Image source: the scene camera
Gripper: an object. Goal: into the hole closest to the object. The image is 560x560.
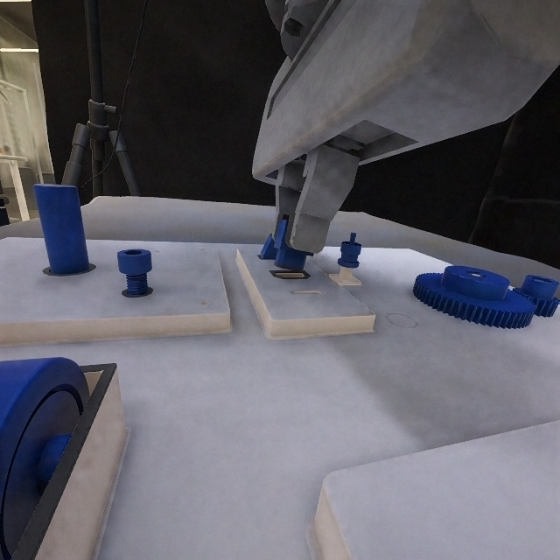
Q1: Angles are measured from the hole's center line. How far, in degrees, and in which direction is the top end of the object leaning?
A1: 8° to the right
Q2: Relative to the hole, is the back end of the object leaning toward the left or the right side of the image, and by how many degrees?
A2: Toward the right side, 8 degrees
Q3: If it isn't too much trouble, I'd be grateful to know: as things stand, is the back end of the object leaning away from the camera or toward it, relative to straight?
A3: Away
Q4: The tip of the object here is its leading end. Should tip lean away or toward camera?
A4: away
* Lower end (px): (288, 268)
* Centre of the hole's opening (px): (291, 274)
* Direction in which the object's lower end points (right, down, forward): [-0.23, 0.96, 0.17]
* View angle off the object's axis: 83°
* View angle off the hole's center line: 71°
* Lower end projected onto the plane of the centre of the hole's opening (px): (288, 275)
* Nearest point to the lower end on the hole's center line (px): (291, 267)
